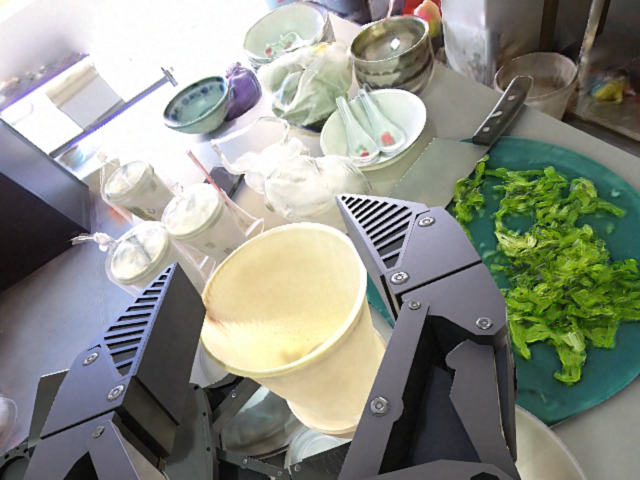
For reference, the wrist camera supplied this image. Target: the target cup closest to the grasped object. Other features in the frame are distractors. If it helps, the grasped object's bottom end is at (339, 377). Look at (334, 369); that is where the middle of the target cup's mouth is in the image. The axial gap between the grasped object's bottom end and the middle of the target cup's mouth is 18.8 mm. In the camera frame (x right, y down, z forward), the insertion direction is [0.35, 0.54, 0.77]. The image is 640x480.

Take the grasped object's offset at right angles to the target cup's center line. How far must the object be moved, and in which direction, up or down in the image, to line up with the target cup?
11 mm up
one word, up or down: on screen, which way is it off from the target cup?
down
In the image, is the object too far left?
No
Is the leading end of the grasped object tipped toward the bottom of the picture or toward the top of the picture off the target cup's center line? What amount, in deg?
down, 8.5°
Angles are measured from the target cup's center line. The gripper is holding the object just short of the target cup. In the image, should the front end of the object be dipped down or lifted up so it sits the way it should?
up
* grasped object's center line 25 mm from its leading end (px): (327, 359)
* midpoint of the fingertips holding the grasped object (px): (267, 245)
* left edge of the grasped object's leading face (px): (300, 380)
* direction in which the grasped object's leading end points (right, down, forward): [0.31, 0.66, 0.69]
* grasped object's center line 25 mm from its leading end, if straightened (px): (325, 366)
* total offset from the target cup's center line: 14 mm
